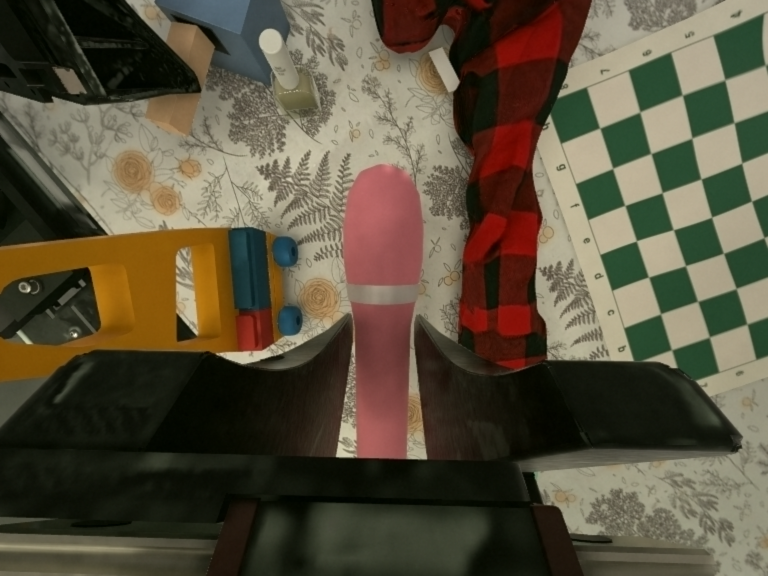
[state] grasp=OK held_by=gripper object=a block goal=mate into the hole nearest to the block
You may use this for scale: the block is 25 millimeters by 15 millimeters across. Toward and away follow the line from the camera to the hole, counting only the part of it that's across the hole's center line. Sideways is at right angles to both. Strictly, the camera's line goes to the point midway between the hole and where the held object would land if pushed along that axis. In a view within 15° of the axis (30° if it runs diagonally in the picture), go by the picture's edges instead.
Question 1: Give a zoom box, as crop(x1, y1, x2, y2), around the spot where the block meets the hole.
crop(60, 0, 270, 210)
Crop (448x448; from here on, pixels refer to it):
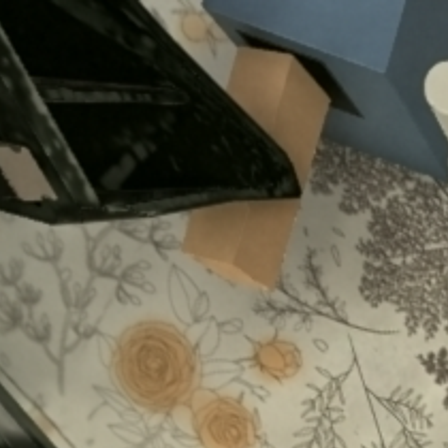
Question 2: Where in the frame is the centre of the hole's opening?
(303, 76)
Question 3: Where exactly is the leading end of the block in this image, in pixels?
(286, 73)
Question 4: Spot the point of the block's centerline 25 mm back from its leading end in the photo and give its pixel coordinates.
(266, 140)
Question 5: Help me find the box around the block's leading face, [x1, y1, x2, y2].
[237, 45, 331, 99]
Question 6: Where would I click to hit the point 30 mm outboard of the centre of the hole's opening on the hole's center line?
(281, 158)
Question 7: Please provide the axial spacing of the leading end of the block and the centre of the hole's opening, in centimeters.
0.20
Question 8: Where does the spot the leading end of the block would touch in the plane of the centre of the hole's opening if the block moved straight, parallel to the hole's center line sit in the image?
(287, 67)
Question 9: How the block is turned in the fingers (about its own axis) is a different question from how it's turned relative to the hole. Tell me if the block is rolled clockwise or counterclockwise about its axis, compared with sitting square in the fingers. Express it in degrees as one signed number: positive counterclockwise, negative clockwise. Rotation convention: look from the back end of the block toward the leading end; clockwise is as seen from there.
+1
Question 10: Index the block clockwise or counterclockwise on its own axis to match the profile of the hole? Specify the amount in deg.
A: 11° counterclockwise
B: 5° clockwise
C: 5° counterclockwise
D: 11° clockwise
D
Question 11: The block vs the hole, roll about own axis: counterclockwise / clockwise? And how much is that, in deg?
11° counterclockwise
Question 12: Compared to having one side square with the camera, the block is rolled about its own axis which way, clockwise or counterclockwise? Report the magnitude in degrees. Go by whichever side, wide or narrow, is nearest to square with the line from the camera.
32° clockwise
